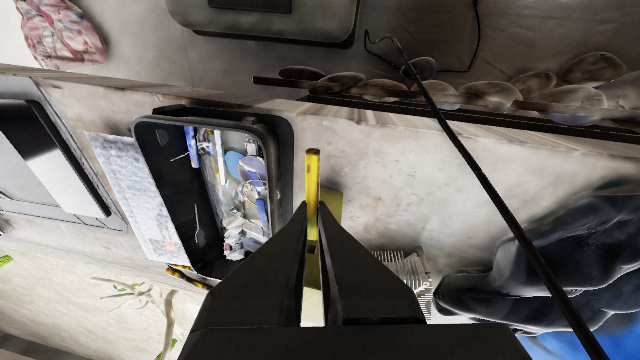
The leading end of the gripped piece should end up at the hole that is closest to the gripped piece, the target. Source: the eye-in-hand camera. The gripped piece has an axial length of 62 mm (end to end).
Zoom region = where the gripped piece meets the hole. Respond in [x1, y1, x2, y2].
[270, 180, 370, 280]
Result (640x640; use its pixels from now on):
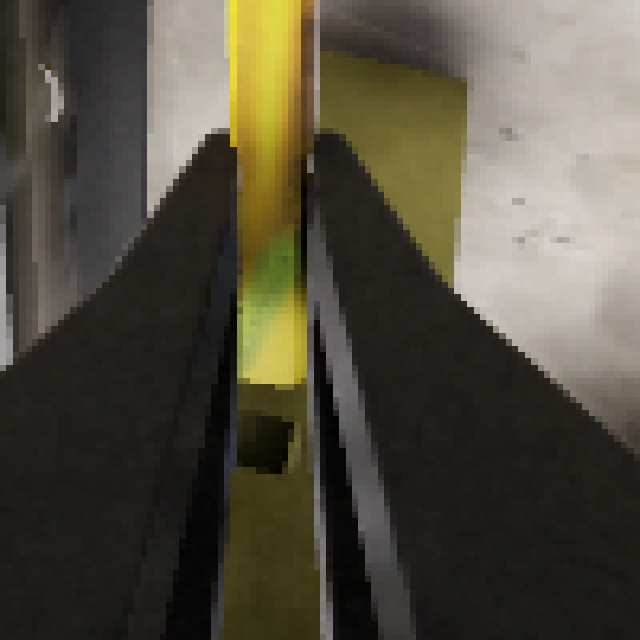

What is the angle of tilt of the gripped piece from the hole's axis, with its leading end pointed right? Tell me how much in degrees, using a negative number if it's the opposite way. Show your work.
Leading end at (272, 367)
30 mm back along its center line: (274, 133)
If it were straight, that would be at (317, 137)
The difference has a component of 43.6 px left
At about 10.91 px/mm, that's 43.6 / 10.91 = 4.0 mm
Its tail end leans asin(4.0 / 30) = 8° that way, so its leading end points right
Answer: 8

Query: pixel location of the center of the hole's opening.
(260, 441)

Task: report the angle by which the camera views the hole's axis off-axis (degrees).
40

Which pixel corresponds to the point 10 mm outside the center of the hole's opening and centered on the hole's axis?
(273, 377)

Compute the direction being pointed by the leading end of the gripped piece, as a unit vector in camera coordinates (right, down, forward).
[-0.02, 0.87, 0.50]

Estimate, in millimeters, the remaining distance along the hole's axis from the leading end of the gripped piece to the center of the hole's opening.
11.8 mm

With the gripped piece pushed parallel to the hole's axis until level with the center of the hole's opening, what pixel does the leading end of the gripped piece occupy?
(258, 442)
